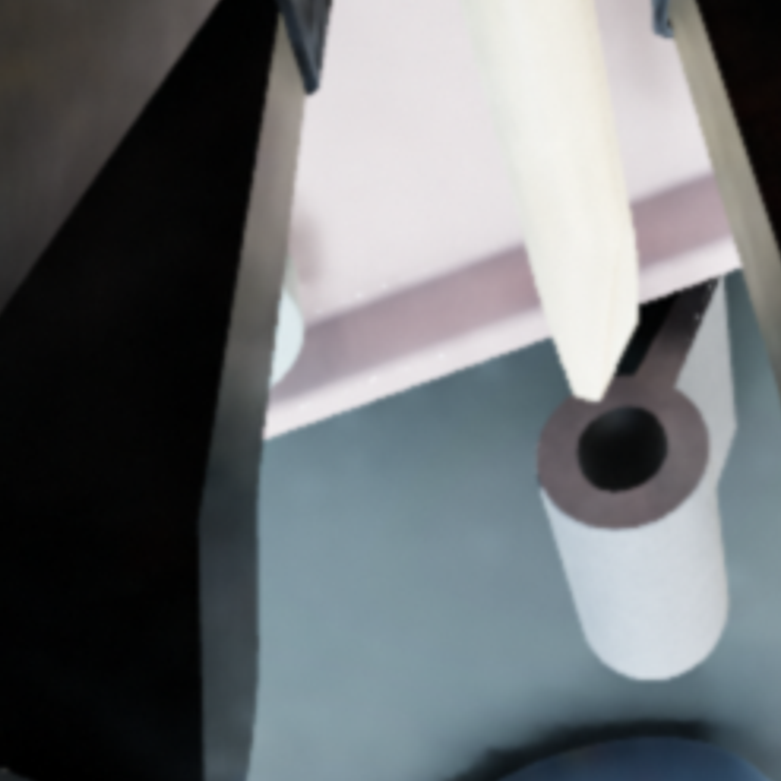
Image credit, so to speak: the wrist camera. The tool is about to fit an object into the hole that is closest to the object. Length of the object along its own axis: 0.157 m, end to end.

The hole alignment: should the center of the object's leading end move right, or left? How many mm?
left, 0.4 mm

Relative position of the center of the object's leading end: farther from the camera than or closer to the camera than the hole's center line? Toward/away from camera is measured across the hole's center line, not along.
closer

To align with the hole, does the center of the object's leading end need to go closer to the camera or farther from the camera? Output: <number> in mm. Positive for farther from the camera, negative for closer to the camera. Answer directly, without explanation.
2.7

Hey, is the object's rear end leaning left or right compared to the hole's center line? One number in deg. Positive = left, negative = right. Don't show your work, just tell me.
1

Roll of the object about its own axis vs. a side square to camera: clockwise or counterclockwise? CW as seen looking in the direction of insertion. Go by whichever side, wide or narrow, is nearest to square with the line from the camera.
clockwise
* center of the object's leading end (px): (607, 359)
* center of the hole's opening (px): (622, 447)
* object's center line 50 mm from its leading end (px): (537, 47)

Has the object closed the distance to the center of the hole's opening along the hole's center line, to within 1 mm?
no
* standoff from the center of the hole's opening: 23.8 mm
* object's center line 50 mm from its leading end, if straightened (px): (542, 41)
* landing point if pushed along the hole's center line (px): (628, 463)
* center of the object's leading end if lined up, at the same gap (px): (600, 343)
